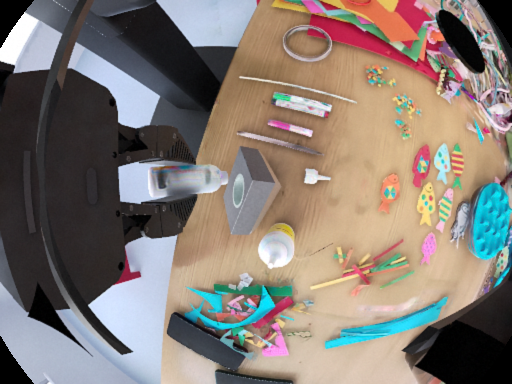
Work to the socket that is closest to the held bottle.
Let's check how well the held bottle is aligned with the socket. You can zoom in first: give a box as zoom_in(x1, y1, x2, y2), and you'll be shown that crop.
zoom_in(140, 130, 280, 270)
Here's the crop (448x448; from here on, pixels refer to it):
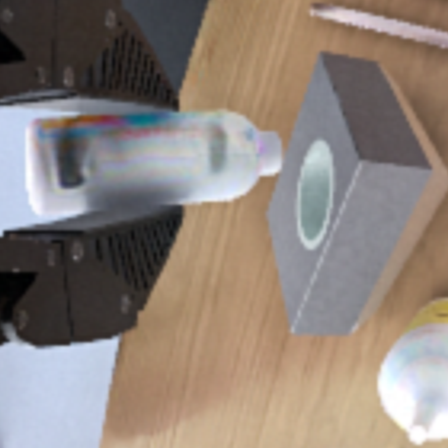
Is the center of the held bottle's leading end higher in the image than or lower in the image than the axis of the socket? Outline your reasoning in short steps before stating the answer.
Leading end at [273, 152], socket at [313, 194]
Gap along the axis ≈ 12.7 mm
Pushed straight in, it lands at [306, 156]
Its miss has a component of 36.8 px toward the top of the picture
Scale that way ≈ 2.8 px/mm
Offset = 36.8 / 2.8 = 13.1 mm
Answer: Higher
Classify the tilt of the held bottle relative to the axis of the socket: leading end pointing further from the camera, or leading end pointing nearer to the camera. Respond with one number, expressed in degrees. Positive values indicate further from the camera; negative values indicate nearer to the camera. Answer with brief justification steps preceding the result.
If it were straight, the held bottle would be seen about 75° from end-on
It's seen about 64° from end-on
Its back end leans 75 - 64 = 11° nearer to the camera, so its leading end points further from the camera
Answer: 11
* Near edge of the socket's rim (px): [329, 197]
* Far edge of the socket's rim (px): [300, 191]
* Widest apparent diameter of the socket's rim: 93 px
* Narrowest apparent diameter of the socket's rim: 30 px
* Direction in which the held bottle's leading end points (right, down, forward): [0.83, -0.08, 0.56]
